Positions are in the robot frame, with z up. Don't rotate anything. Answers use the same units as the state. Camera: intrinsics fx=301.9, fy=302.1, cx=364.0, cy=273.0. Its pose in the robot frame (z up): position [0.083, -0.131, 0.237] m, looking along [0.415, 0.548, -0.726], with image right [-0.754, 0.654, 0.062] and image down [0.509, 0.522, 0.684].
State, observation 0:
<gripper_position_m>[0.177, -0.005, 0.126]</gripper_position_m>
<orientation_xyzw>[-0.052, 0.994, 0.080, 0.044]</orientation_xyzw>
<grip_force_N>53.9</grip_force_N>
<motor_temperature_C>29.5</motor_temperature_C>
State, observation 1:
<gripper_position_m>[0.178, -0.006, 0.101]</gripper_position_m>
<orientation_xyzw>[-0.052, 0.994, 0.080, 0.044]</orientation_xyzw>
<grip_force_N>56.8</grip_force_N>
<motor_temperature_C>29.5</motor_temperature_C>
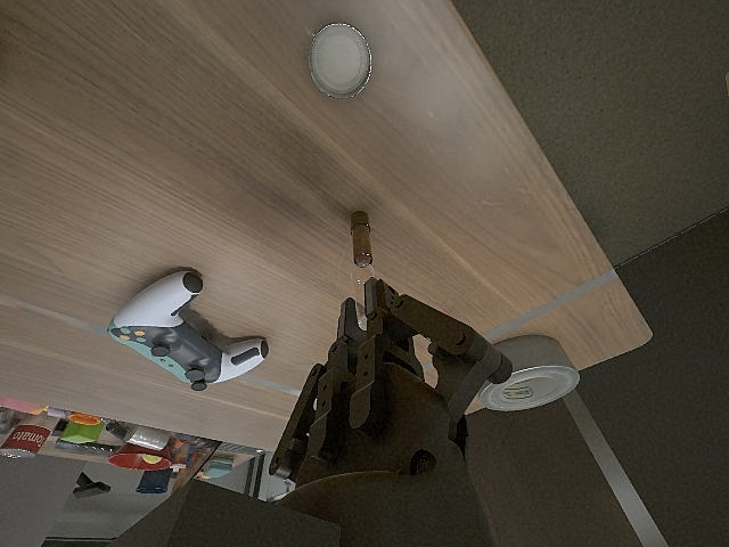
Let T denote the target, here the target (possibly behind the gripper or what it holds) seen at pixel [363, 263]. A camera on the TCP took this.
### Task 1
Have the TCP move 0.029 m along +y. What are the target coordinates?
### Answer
[0.178, 0.023, 0.101]

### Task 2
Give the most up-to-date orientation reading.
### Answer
[-0.052, 0.994, 0.080, 0.044]

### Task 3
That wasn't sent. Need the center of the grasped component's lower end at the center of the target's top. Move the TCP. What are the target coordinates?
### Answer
[0.173, -0.010, 0.097]
